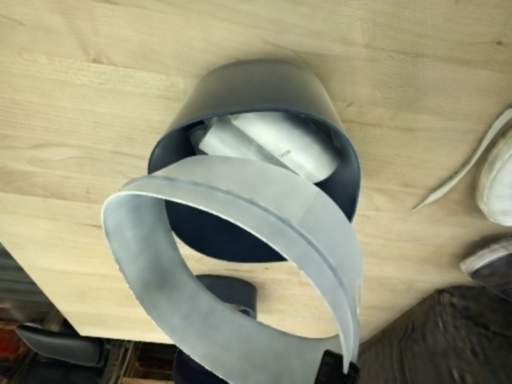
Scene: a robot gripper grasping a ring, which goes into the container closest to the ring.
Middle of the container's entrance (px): x=255, y=205
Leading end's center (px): x=248, y=256
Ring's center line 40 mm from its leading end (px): x=206, y=311
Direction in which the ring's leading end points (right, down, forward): [0.48, -0.48, 0.73]
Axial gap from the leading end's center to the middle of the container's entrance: 34 mm
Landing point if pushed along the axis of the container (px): x=251, y=214
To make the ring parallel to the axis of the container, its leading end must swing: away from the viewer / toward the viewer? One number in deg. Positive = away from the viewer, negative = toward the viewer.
-7
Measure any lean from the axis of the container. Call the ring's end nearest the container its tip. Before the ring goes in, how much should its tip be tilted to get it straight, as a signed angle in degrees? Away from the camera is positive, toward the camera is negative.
-7°
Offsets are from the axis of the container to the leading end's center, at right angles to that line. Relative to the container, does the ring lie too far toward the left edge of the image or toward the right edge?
It lies too far toward the left edge.
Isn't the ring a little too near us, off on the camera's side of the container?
No
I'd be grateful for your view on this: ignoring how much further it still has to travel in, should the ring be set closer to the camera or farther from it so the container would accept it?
closer
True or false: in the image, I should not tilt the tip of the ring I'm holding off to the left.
False
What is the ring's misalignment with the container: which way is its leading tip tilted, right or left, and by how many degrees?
Right, 27 degrees
